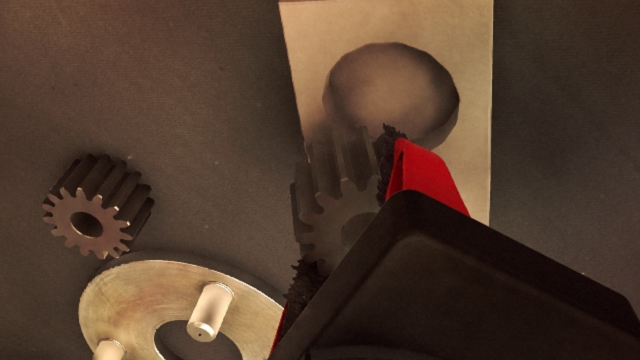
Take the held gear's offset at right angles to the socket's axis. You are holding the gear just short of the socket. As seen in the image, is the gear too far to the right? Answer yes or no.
No

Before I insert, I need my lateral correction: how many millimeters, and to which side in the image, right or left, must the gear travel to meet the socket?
4.1 mm, right

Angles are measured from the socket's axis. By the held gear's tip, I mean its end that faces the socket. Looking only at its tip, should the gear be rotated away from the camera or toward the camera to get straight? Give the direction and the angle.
Toward the camera, 5.4°

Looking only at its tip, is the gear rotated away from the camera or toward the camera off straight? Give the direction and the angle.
Away from the camera, 5.4°

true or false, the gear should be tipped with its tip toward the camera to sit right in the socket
true

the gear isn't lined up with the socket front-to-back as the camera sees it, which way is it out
back, away from the camera

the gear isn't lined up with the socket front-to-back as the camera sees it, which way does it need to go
forward, toward the camera

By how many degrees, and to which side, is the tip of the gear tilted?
16.6° to the left
